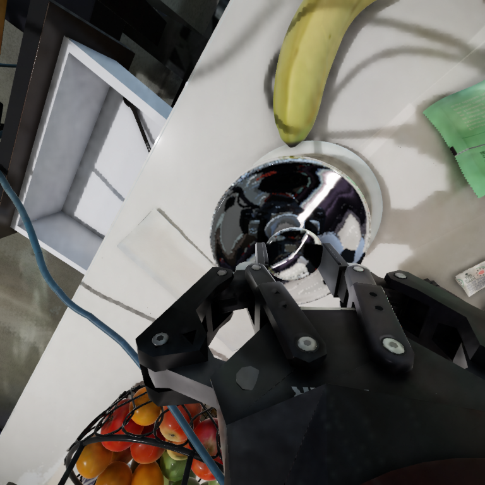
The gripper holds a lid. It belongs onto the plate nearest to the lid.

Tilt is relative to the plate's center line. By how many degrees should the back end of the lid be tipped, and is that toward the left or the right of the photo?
5°, toward the left.
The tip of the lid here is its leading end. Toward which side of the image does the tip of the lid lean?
Left
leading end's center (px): (286, 235)
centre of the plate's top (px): (303, 220)
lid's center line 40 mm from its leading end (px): (293, 256)
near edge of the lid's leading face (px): (267, 159)
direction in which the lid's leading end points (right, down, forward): [0.04, -0.40, 0.91]
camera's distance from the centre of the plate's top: 24.3 cm
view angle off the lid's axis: 23°
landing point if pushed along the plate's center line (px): (284, 220)
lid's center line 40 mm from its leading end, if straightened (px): (288, 257)
